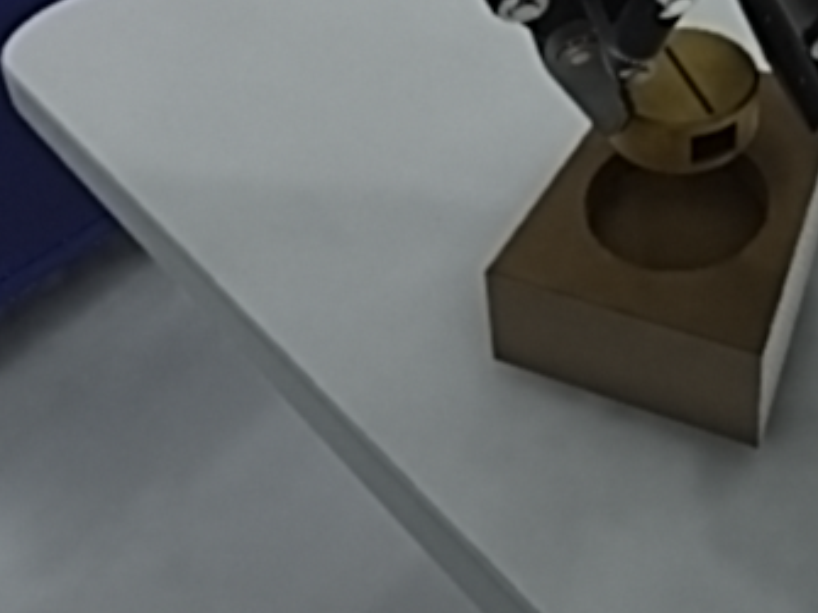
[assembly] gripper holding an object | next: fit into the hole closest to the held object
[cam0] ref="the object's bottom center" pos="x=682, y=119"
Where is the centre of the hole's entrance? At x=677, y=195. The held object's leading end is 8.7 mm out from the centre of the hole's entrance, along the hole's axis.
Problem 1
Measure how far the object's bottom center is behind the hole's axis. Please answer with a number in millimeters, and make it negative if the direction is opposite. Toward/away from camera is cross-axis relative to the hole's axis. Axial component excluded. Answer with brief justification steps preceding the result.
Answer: Bottom at x=682, y=119, hole at x=677, y=195
Gap along the axis ≈ 8.7 mm
Pushed straight in, it lands at x=682, y=146
Its miss has a component of 49.4 px away from the viewer
Scale that way ≈ 2.76 px/mm
Offset = 49.4 / 2.76 = 17.9 mm
Answer: 17.9
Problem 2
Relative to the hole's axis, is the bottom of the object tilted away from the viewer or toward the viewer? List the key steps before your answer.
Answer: If it were straight, the object would be seen about 51° from end-on
It's seen about 48° from end-on
Its back end leans 51 - 48 = 3° toward the viewer, so its bottom points away from the viewer
Answer: Away
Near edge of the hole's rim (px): x=677, y=272
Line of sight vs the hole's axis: 47°
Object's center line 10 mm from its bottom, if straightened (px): x=682, y=88
